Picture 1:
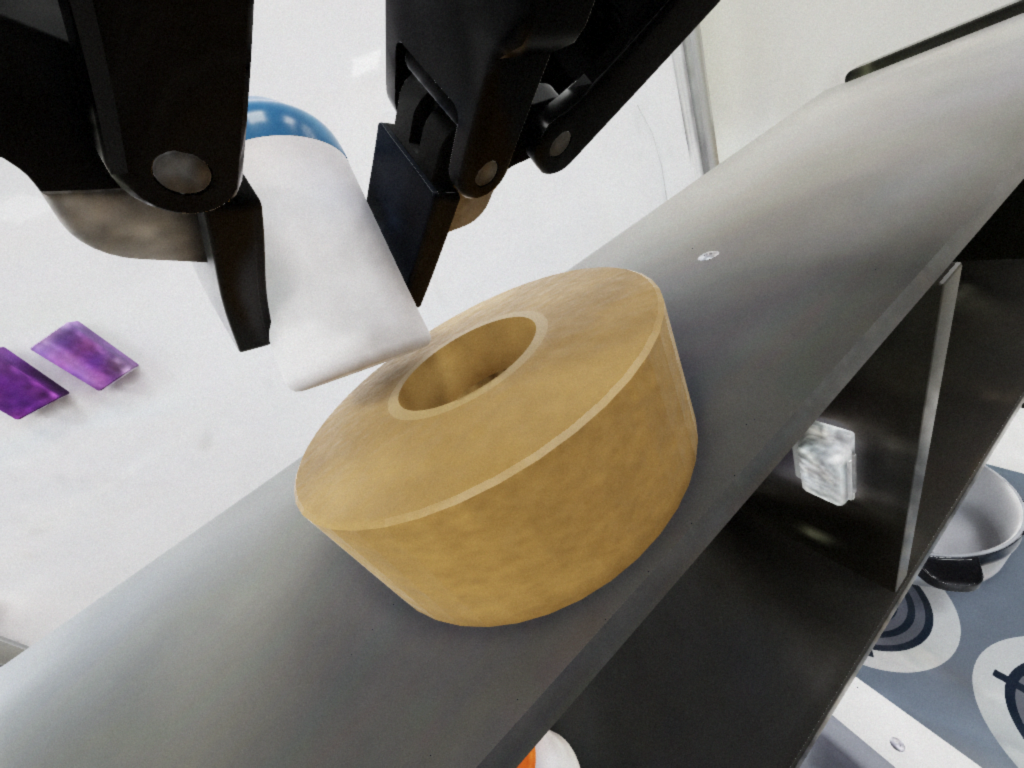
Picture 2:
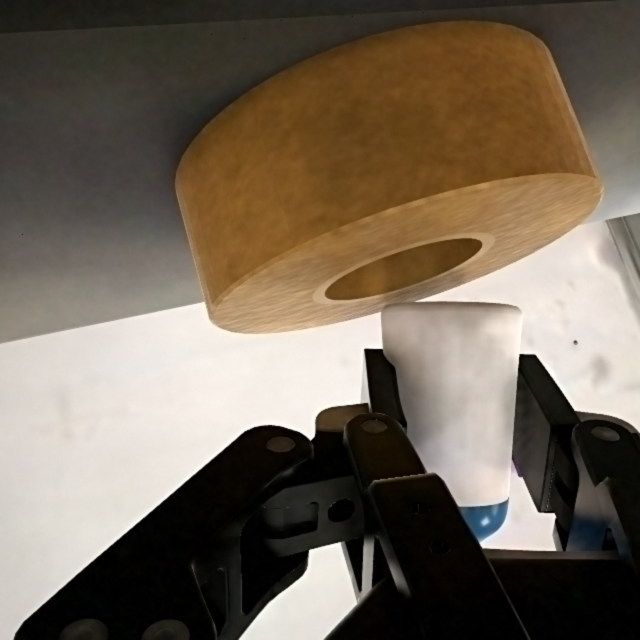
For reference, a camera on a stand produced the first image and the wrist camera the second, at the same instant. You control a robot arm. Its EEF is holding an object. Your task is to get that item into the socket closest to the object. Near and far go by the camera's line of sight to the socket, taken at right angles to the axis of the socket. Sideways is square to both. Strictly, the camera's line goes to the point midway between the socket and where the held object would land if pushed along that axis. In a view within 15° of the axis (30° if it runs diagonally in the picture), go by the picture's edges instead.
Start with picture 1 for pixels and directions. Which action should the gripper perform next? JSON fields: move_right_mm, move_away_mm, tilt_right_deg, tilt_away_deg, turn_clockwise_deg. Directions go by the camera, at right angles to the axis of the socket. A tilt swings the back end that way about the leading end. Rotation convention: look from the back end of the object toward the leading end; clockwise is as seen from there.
{"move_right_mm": 20.0, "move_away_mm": -14.9, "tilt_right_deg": -13, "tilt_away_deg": -15, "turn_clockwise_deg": 0}
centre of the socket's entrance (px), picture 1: (465,358)
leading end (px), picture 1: (367,367)
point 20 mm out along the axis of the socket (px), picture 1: (416,279)
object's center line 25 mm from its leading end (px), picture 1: (324,268)
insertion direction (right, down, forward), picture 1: [0.44, 0.77, 0.46]
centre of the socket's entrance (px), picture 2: (402,271)
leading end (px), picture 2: (450,305)
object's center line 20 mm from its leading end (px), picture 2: (449,385)
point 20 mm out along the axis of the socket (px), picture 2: (431,359)
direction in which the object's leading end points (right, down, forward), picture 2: [0.02, -1.00, 0.04]
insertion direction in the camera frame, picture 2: [-0.28, -0.94, 0.18]
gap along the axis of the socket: 6.8 mm
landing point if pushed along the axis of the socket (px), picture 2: (441,280)
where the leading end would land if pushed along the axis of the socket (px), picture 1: (384,388)
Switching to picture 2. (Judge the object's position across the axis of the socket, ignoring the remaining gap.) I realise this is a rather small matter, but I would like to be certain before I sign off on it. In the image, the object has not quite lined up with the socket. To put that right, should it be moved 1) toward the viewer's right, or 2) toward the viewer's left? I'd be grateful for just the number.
2
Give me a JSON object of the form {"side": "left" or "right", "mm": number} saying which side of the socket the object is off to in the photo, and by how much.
{"side": "right", "mm": 7.9}
